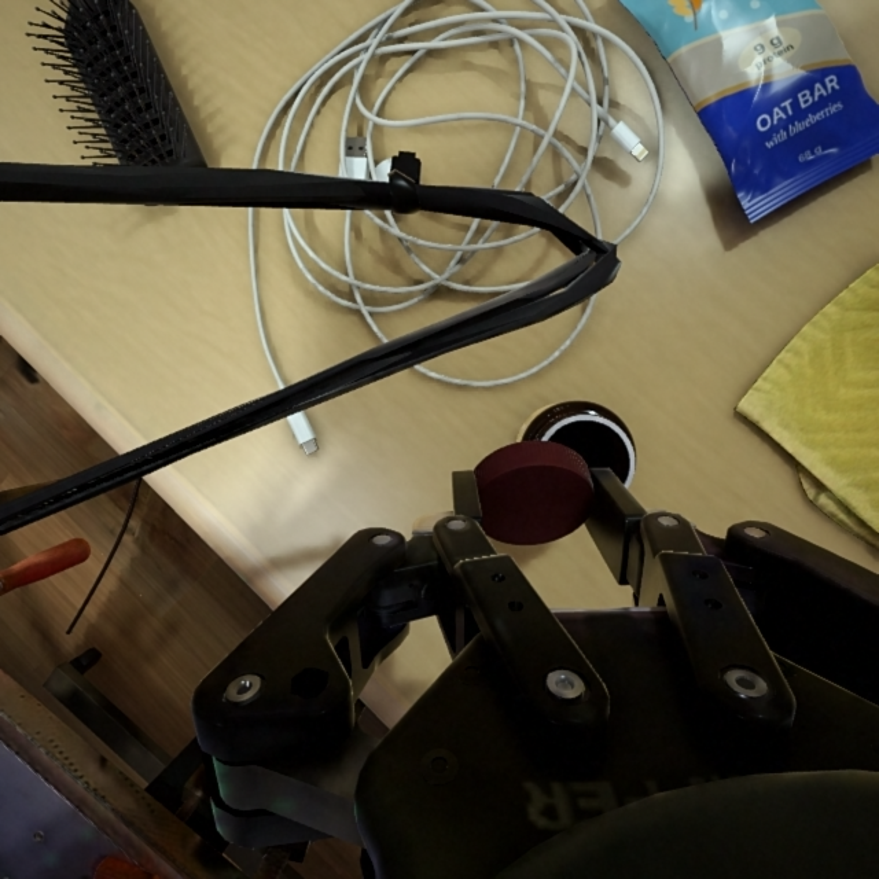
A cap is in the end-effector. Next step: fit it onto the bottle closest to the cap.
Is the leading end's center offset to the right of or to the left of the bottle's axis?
Left

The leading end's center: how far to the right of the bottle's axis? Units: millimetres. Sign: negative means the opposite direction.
-20.7

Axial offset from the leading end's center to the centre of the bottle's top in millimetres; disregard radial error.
Hard to tell when looking along the axis: roughly 0 to 19 mm. A side view would settle it.
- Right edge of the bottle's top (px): (636, 464)
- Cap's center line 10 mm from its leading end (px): (532, 507)
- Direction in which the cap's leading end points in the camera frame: [-0.01, -0.66, 0.75]
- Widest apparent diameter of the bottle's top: 100 px
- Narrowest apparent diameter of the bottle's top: 96 px

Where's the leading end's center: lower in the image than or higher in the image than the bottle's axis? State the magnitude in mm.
Lower, 6.3 mm
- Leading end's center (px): (528, 485)
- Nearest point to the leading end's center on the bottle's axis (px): (590, 467)

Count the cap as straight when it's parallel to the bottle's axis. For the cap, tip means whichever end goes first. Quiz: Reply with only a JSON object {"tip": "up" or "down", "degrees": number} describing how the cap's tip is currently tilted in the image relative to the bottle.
{"tip": "up", "degrees": 38}

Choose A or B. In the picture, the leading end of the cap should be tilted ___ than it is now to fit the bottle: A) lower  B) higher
A
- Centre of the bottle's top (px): (584, 463)
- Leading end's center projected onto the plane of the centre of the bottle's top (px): (526, 479)
